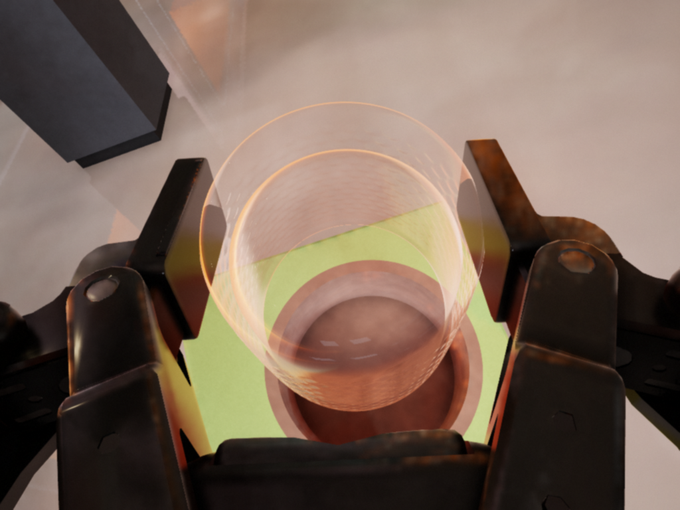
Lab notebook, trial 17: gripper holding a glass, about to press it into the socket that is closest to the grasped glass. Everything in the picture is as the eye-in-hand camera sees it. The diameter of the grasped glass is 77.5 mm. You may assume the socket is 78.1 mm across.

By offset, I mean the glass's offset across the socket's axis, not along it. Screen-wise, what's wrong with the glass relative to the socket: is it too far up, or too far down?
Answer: It's too far up on the screen.

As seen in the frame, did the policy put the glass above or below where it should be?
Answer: Above

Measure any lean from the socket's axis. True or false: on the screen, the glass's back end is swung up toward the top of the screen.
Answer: False

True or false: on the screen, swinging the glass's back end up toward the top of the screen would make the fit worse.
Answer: False

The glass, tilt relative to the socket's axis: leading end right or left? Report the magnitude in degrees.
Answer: 1 degree left

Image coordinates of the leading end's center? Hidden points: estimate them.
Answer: (353, 309)

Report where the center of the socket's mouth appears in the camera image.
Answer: (371, 361)

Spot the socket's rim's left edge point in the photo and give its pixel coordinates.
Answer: (277, 362)

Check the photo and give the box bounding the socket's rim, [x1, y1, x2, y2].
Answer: [277, 271, 469, 466]

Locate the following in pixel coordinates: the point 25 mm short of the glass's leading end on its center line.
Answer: (351, 295)

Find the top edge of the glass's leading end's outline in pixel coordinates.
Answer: (352, 220)

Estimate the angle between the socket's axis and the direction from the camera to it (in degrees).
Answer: 9

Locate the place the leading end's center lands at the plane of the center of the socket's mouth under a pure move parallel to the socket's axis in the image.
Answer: (354, 316)

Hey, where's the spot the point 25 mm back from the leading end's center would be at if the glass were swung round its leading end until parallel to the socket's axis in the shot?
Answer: (349, 291)

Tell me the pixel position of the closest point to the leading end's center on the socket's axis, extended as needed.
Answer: (371, 356)

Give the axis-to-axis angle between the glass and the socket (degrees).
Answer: 4
